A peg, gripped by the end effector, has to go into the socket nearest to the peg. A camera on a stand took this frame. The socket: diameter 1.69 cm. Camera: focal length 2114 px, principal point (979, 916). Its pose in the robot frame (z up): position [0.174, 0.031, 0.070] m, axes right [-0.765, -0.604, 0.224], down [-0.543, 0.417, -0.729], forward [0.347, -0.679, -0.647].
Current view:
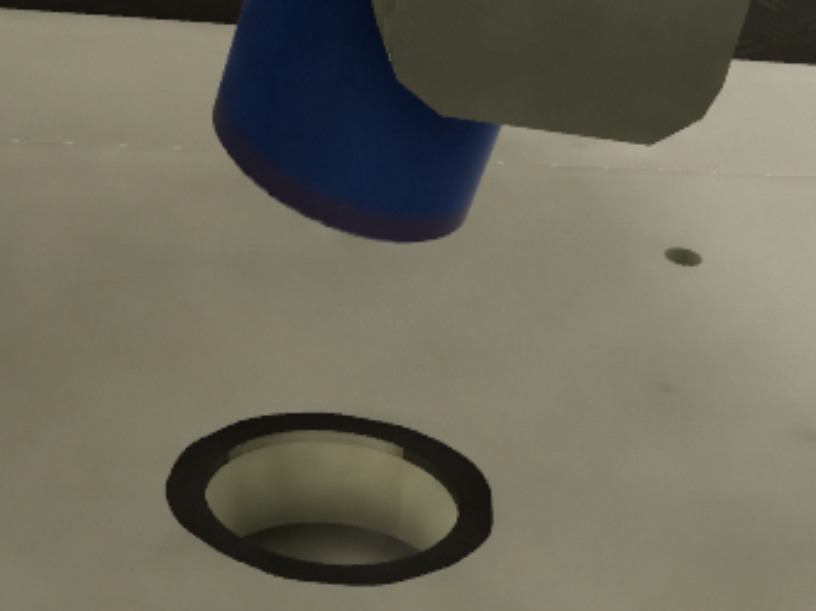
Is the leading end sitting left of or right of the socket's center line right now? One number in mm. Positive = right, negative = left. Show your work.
Leading end at (341, 166), socket at (334, 495)
Gap along the axis ≈ 24.1 mm
Pushed straight in, it lands at (332, 495)
Its miss has a component of 2.0 px left
Scale that way ≈ 14.94 px/mm
Offset = 2.0 / 14.94 = 0.1 mm
Final answer: -0.1
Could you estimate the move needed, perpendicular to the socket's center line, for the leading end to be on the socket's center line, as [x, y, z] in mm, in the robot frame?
[-0.1, -0.1, 0.0]
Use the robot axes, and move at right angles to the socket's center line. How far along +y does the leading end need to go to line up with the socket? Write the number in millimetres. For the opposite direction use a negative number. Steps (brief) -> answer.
Move right ≈ 0.1 mm, along [-0.64, -0.77, 0.00]
Move farther from the camera ≈ 0.0 mm, along [0.77, -0.64, 0.00]
y: 0.1 × -0.77 + 0.0 × -0.64 = -0.1 mm
Final answer: -0.1
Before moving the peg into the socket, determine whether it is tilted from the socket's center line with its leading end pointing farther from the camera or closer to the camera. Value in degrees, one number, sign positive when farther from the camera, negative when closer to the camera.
6
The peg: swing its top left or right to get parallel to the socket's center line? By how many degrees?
Left, 14°
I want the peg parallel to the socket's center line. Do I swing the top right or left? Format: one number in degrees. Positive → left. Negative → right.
14
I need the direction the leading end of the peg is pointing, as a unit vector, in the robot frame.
[0.23, 0.13, -0.96]
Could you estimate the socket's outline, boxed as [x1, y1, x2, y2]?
[205, 430, 458, 565]
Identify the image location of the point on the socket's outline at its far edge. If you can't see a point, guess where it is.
(336, 430)
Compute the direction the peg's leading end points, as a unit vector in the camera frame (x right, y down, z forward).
[-0.47, 0.63, 0.62]
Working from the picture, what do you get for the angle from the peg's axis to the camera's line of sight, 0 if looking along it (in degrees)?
61°
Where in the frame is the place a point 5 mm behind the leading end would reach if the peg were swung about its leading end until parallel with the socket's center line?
(344, 87)
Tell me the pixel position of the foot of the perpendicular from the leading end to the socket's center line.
(344, 166)
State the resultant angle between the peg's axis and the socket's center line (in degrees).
15°
